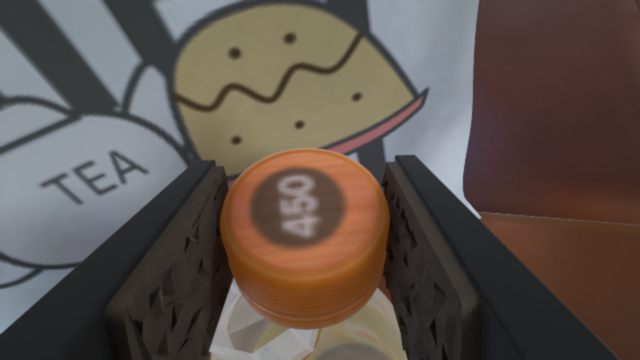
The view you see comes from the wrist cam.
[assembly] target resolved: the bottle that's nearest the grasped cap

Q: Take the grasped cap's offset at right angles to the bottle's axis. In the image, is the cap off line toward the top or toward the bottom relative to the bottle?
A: Toward the top
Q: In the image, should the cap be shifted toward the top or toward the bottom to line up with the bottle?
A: Toward the bottom
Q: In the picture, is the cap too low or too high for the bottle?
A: It's too high in the picture.
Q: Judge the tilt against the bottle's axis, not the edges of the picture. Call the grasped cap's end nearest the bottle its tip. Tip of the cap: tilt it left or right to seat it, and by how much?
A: Right by 11°
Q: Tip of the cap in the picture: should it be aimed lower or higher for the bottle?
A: higher
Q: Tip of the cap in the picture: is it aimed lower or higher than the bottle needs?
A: lower
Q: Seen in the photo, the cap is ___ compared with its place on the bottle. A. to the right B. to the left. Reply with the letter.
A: A
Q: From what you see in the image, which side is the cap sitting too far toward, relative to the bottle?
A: The right
